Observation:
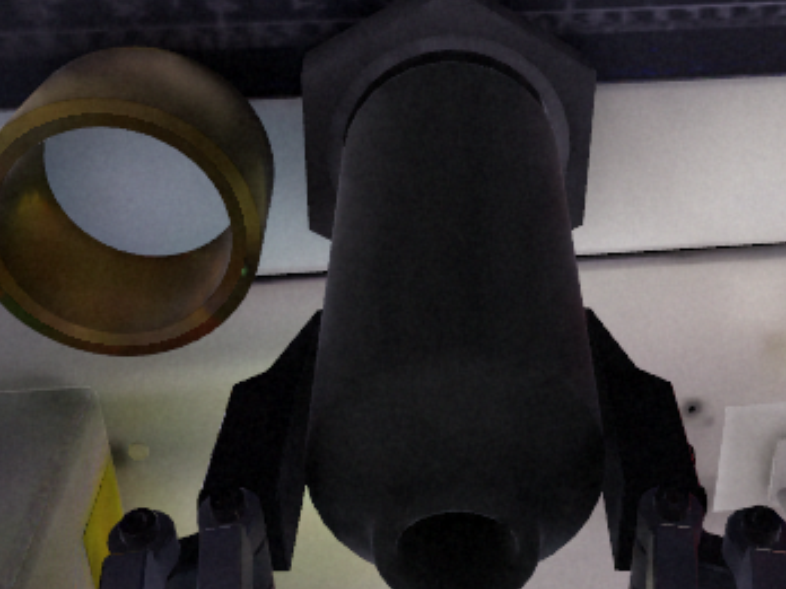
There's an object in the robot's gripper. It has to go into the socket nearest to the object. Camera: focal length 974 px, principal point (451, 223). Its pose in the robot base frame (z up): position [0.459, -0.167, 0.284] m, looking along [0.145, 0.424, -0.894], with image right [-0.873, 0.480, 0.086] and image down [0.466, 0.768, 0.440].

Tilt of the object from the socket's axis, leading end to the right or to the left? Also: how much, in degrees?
5 degrees right
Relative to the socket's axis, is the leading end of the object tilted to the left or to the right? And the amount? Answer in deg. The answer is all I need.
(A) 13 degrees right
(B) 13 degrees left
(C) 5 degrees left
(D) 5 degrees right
D
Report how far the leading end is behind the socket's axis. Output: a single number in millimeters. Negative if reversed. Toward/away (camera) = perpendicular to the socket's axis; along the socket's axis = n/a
0.5
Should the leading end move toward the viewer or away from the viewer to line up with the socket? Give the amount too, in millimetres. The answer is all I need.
0.5 mm toward
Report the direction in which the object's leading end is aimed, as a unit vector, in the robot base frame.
[-0.10, -0.02, -0.99]
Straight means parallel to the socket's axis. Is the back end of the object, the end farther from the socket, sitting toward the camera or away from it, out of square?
Away from it
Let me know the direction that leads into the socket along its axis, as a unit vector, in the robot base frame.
[0.00, 0.00, -1.00]
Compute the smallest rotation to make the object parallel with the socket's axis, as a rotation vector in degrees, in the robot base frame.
[1, -6, 0]
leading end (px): (450, 160)
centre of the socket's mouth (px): (449, 154)
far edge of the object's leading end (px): (471, 248)
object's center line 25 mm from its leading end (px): (451, 201)
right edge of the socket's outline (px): (554, 130)
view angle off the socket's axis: 23 degrees
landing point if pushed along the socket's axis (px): (449, 155)
